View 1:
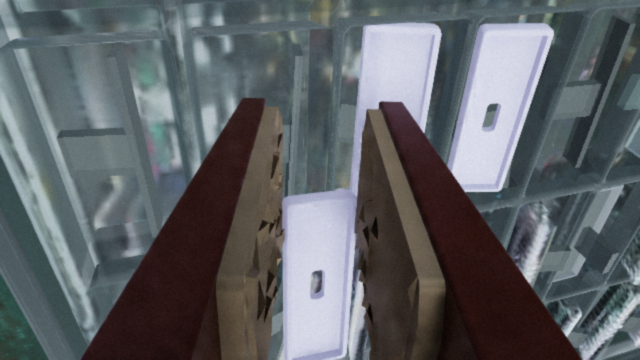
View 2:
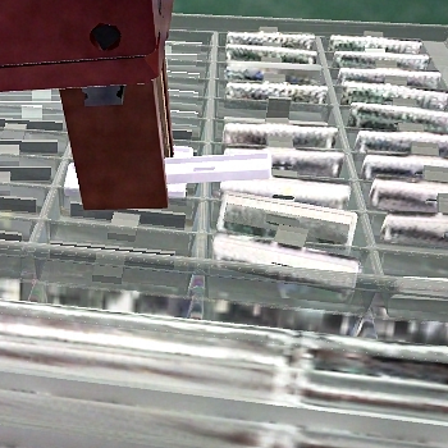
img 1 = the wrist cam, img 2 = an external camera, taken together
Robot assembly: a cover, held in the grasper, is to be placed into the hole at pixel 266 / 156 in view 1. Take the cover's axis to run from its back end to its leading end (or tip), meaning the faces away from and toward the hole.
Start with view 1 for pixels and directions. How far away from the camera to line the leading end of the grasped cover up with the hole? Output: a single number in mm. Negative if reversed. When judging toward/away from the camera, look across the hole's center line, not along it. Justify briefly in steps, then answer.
View 1: leading end at (315, 279), hole at (266, 156)
View 2: leading end at (204, 174), hole at (124, 208)
Let g be the gap along the axis, d the offset away from view 1's camera, and s the offset to the right in view 1
s ≈ 0.2 mm
In view 1 it looks 23.5 mm out along the axis: 0.57 g + 0.82 d = 23.5
In view 2 it looks 10.9 mm out along the axis: 0.91 g + 0.08 d + 0.41 s = 10.9
Solving: g = 10.0 mm, d = 21.7 mm
So: -21.7

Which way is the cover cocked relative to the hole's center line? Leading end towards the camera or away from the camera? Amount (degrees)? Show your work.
If it were straight, the cover would be seen about 51° from end-on
It's seen about 42° from end-on
Its back end leans 51 - 42 = 9° towards the camera, so its leading end points away from the camera
So: away, 9 deg

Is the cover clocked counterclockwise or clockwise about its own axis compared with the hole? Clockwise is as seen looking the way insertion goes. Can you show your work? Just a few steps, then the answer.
Across its leading end, its midline runs from (282, 284) to (346, 274)
Matched to the hole, that would run from (282, 285) to (346, 272)
So it's rolled about 3° clockwise
So: clockwise
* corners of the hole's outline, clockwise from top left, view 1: (182, 38), (333, 27), (323, 236), (214, 256)
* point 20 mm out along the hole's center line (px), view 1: (298, 238)
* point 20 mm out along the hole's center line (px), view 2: (128, 142)
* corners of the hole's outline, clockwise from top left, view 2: (57, 188), (199, 199), (197, 231), (46, 218)
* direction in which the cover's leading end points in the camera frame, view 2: [0.18, 0.88, 0.45]
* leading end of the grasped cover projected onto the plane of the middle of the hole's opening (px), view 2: (200, 206)
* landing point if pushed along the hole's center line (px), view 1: (300, 241)
